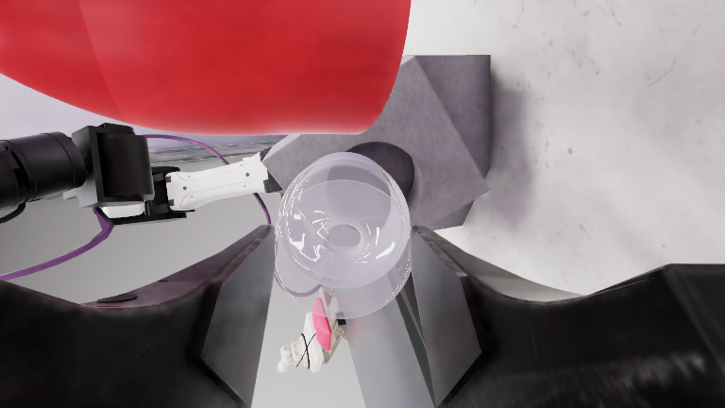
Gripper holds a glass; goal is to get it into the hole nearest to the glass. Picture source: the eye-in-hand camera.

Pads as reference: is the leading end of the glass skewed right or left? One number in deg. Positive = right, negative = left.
0
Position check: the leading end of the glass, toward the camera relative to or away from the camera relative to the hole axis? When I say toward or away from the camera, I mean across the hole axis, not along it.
toward
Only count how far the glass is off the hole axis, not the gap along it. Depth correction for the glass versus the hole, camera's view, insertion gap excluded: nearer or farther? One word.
farther
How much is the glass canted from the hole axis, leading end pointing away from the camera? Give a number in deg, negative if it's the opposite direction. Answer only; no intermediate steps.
12
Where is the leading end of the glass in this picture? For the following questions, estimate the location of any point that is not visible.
[345, 202]
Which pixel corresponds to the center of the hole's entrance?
[374, 189]
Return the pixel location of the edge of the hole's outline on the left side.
[326, 196]
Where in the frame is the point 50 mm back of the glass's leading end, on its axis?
[344, 217]
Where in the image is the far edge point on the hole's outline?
[379, 232]
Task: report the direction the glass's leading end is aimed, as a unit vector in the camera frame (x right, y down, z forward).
[-0.04, -0.18, 0.98]
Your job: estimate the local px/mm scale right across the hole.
1.3
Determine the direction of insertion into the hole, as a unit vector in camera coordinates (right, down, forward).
[-0.05, -0.37, 0.93]
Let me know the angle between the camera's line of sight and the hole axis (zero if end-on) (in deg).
20°
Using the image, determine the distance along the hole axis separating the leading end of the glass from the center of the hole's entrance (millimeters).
27.0 mm
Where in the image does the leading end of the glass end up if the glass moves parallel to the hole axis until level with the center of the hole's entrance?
[344, 188]
